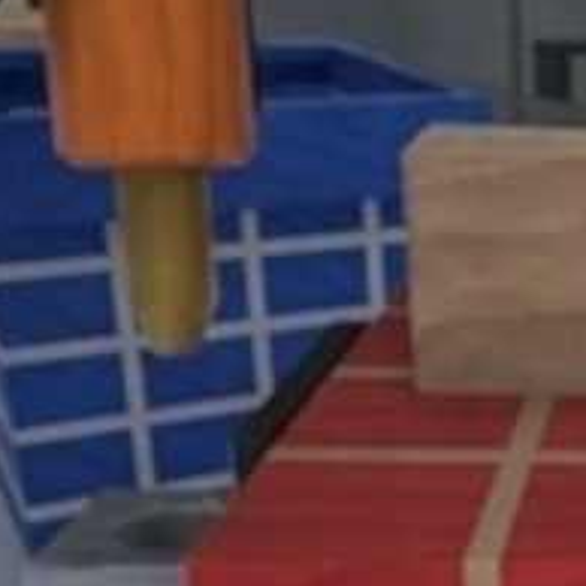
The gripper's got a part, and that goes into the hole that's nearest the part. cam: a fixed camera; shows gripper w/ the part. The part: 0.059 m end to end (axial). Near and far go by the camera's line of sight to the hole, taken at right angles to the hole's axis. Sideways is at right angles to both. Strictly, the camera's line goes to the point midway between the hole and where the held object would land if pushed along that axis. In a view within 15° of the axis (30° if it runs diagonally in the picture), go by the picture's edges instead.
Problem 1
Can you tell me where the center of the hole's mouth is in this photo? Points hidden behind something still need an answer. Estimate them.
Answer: (176, 526)

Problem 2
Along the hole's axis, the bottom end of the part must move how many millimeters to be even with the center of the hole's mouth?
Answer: 15.4 mm

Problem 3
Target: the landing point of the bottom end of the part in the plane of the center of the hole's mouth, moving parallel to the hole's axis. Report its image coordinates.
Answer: (198, 525)

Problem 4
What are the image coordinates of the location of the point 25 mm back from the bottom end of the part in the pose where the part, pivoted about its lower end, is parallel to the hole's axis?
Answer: (140, 35)

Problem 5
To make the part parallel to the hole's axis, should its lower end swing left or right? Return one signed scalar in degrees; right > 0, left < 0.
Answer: 1

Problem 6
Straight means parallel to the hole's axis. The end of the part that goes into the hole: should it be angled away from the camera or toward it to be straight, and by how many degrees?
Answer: Away from the camera, 9°

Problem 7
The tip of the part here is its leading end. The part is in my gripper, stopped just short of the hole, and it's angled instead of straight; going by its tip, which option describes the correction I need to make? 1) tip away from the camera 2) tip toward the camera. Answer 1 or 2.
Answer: 1
